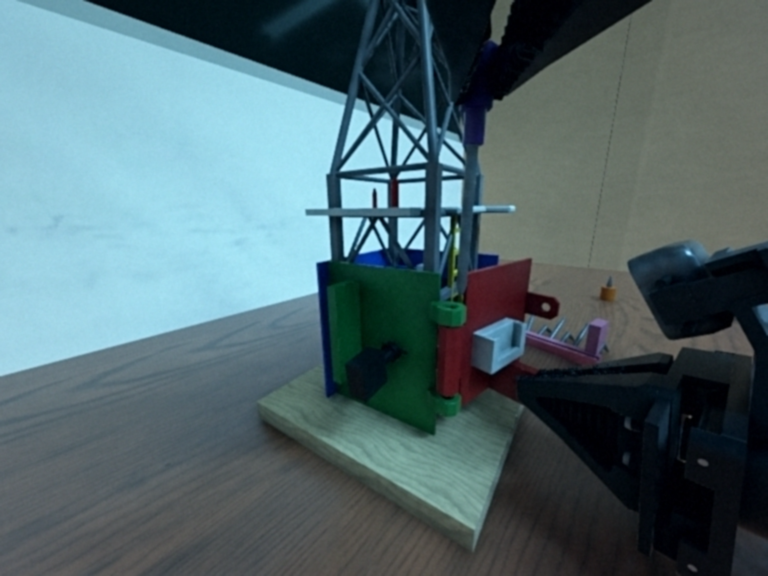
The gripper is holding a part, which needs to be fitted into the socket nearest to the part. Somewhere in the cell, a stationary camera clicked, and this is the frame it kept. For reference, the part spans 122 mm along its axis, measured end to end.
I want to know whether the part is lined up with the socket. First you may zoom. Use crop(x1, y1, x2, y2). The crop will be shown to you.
crop(410, 210, 510, 310)
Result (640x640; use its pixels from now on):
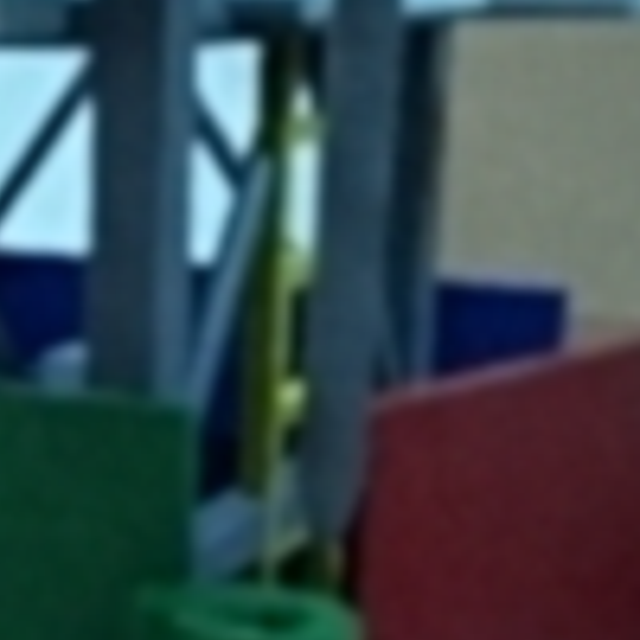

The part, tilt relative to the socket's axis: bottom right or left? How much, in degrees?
Left, 1.4°
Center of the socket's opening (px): (263, 614)

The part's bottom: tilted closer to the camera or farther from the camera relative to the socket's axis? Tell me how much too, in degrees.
Farther, 0.1°
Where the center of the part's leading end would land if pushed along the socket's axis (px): (318, 627)
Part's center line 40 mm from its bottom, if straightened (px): (348, 99)
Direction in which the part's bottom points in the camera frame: [-0.01, 0.96, 0.27]

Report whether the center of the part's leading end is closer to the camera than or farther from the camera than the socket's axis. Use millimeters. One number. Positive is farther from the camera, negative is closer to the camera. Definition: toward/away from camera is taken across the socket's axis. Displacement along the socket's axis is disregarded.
-2.8
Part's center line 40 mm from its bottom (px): (359, 99)
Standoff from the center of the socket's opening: 7.8 mm
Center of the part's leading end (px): (322, 546)

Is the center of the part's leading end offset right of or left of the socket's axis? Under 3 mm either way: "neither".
Right

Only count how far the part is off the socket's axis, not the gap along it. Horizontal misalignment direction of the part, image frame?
right
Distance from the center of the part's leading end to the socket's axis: 5.8 mm
